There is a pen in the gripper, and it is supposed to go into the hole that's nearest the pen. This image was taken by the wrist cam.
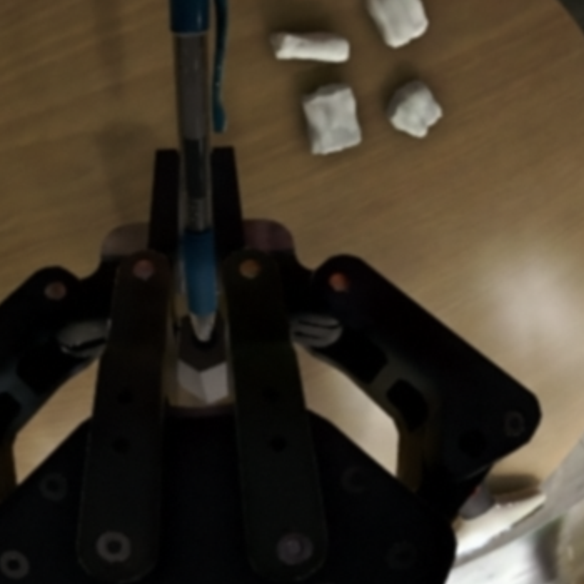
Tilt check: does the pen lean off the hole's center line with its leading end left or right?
left
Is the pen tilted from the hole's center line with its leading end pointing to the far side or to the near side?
near side
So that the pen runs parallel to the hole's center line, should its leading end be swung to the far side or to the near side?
far side
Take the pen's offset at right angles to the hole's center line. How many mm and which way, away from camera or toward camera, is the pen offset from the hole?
4.9 mm toward the camera.
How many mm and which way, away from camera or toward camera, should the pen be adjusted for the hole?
4.9 mm away from the camera.
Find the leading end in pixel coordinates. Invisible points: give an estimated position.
(203, 337)
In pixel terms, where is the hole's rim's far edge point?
(202, 326)
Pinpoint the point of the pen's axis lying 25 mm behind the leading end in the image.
(202, 290)
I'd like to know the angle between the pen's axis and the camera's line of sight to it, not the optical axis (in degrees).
41
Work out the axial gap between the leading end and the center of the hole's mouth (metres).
0.0108
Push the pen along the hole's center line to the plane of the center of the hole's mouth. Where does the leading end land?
(206, 348)
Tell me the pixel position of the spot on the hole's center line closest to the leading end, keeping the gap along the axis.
(202, 326)
